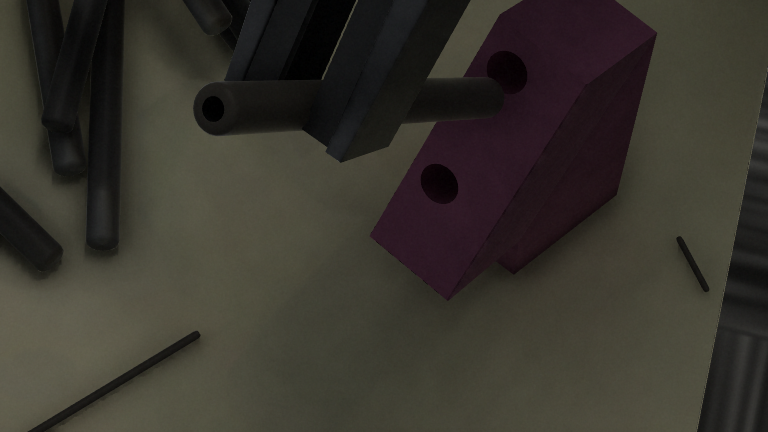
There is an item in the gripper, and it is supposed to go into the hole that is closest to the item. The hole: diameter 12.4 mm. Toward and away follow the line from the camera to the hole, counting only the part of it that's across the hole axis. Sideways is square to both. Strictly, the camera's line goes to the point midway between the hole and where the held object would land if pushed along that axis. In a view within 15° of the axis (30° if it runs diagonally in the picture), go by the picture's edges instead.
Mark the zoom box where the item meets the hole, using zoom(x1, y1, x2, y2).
zoom(400, 0, 590, 190)
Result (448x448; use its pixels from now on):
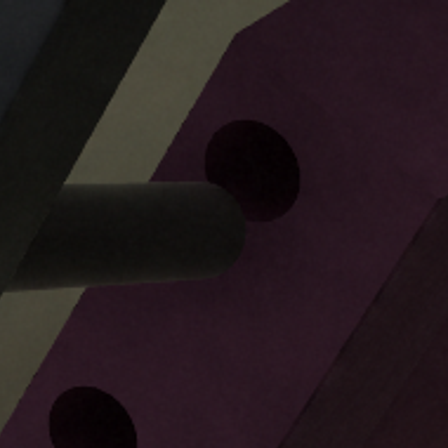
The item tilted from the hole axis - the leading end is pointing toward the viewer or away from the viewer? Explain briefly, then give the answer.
Leading end at (206, 230)
30 mm back along its center line: (95, 234)
If it were straight, that would be at (76, 319)
The difference has a component of 54.6 px toward the viewer
At about 7.55 px/mm, that's 54.6 / 7.55 = 7.2 mm
Its rear end leans asin(7.2 / 30) = 14° that way, so its leading end points away from the viewer
Answer: Away
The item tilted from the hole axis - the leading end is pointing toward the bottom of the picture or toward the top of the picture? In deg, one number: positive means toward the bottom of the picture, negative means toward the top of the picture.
12
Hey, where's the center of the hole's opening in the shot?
(252, 171)
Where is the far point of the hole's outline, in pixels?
(214, 196)
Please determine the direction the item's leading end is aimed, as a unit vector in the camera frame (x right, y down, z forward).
[0.45, -0.07, 0.89]
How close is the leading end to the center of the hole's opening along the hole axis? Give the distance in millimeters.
15.1 mm
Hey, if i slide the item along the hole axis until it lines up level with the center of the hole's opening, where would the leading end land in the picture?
(268, 188)
